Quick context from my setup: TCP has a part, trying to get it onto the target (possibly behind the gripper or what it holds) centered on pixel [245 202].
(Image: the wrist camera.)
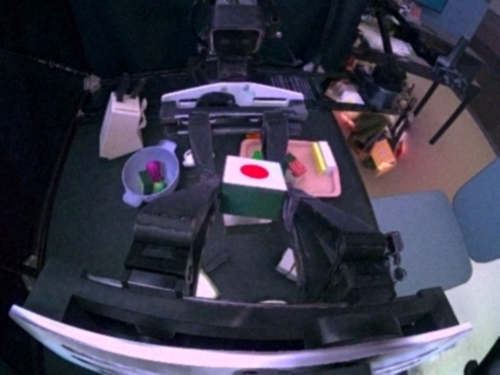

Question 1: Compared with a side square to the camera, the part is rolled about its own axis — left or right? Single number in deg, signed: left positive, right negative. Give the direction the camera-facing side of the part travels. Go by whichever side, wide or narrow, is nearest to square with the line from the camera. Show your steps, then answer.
Across its lower end, its midline runs from (220, 196) to (276, 203)
Square to the camera, that would run from (221, 194) to (276, 205)
So it's rolled about 7° right
=> -7
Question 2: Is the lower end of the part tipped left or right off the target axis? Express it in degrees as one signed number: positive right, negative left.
-1
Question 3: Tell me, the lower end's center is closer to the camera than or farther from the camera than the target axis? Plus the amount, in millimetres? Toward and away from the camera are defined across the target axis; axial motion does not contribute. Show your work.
Lower end at (248, 200), target at (245, 202)
Gap along the axis ≈ 27.4 mm
Pushed straight on, it lands at (245, 216)
Its miss has a component of 13.8 px closer to the camera
Scale that way ≈ 1.17 px/mm
Offset = 13.8 / 1.17 = 11.8 mm
=> Closer, 11.8 mm
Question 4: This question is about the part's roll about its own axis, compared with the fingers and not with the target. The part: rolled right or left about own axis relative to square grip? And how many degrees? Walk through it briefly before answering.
Across its lower end, its midline runs from (220, 196) to (276, 203)
Square in the fingers, that would run from (220, 196) to (276, 203)
So it's rolled about 0°
=> 0°
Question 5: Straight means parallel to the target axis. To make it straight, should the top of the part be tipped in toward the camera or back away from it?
It should be tipped 30 degrees in toward the camera.
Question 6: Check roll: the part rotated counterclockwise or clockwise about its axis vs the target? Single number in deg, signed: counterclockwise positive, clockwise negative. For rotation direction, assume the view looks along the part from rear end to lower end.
-9
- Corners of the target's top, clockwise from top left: (220, 182), (266, 179), (273, 222), (223, 226)
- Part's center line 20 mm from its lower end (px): (254, 173)
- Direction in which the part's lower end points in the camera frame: [-0.16, 0.85, 0.50]
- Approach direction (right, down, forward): [-0.09, 0.49, 0.87]
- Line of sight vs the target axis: 26°
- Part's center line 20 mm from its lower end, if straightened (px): (251, 185)
